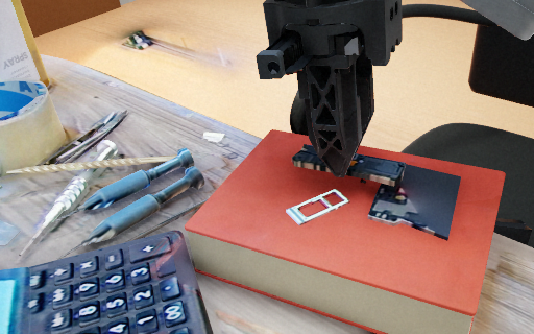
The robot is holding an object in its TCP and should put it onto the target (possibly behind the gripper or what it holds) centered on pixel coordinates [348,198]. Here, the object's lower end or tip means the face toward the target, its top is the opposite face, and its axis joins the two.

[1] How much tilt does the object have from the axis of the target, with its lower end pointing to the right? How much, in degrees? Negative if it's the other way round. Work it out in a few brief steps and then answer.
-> Lower end at (347, 166)
10 mm back along its center line: (347, 152)
If it were straight, that would be at (347, 152)
The difference has a component of 0.2 px to the right
At about 1.71 px/mm, that's 0.2 / 1.71 = 0.1 mm
Its top leans asin(0.1 / 10) = 1° that way, so its lower end points to the left
Answer: -1

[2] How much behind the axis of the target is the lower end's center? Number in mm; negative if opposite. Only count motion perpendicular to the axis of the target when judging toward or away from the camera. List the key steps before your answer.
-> Lower end at (347, 166), target at (348, 198)
Gap along the axis ≈ 14.1 mm
Pushed straight on, it lands at (346, 184)
Its miss has a component of 13.4 px away from the viewer
Scale that way ≈ 1.02 px/mm
Offset = 13.4 / 1.02 = 13.1 mm
Answer: 13.1

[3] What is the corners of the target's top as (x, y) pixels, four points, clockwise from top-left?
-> (270, 127), (506, 171), (479, 316), (182, 227)

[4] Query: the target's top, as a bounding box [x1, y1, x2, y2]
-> [182, 127, 506, 316]

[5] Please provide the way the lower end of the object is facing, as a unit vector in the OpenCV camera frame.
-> [0.07, 0.82, 0.56]

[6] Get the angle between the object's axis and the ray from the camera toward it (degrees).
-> 56°
